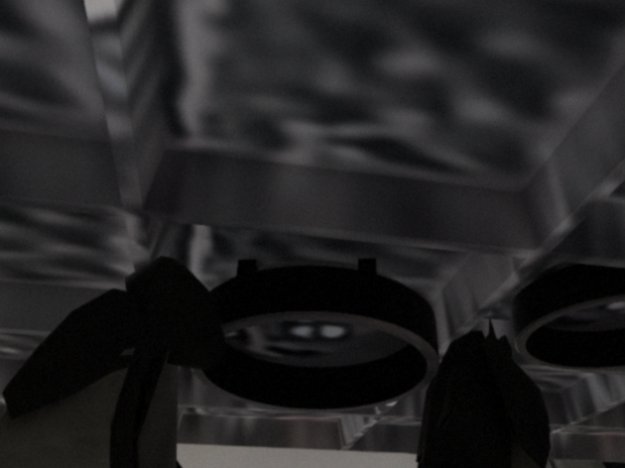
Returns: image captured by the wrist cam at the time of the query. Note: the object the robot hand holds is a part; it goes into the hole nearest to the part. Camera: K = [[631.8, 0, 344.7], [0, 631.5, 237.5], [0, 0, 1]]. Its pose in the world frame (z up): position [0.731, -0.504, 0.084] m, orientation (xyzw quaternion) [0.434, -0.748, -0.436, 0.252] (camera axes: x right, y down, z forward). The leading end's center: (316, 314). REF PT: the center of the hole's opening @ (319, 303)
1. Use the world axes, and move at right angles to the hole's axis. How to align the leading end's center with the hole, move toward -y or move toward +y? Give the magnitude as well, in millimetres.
1.0 mm +y

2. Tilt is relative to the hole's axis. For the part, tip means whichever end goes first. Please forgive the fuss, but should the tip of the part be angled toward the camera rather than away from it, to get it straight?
Yes

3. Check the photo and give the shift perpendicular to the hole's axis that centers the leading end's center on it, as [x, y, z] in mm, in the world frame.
[-2.6, 1.0, 0.0]

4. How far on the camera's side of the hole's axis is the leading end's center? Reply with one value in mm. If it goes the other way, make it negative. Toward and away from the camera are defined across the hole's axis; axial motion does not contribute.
+2.7

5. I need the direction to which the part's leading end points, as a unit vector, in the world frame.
[-0.07, 0.04, -1.00]

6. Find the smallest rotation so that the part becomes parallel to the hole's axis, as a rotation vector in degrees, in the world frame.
[-2, -4, 0]

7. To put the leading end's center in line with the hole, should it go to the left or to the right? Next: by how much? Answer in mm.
0.5 mm right

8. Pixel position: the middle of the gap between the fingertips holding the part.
(316, 334)

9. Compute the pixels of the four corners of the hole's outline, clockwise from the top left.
(143, 218), (528, 257), (430, 357), (160, 338)

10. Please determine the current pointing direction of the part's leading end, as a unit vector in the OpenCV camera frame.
[0.00, -0.83, 0.56]

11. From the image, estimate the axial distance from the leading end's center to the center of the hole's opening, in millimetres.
3.5

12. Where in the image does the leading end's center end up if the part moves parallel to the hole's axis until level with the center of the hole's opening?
(316, 298)
